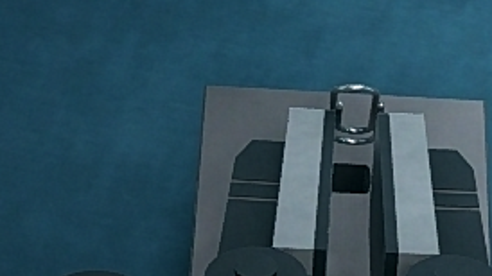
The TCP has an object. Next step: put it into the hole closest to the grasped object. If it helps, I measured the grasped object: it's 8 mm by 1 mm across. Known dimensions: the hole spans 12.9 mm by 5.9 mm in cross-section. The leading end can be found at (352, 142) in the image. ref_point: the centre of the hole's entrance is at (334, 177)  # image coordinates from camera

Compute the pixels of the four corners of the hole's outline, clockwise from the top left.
(297, 161), (371, 164), (370, 194), (296, 190)
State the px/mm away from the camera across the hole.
5.0
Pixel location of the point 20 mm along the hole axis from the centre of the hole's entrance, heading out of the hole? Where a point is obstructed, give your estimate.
(342, 119)
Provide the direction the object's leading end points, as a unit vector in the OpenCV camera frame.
[-0.08, 0.25, 0.96]
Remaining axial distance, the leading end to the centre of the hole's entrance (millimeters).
22 mm
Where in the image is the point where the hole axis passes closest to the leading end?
(343, 113)
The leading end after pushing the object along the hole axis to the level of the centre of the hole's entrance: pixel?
(342, 205)
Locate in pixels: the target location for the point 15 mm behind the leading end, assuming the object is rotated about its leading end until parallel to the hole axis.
(360, 92)
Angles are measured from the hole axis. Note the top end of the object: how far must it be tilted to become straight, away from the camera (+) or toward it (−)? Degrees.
15°
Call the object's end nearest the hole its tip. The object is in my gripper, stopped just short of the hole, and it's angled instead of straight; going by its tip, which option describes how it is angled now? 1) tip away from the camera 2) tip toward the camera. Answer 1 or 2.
1
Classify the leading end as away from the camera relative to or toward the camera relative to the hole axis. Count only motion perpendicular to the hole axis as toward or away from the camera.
Toward
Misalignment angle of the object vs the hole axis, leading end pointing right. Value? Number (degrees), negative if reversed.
1
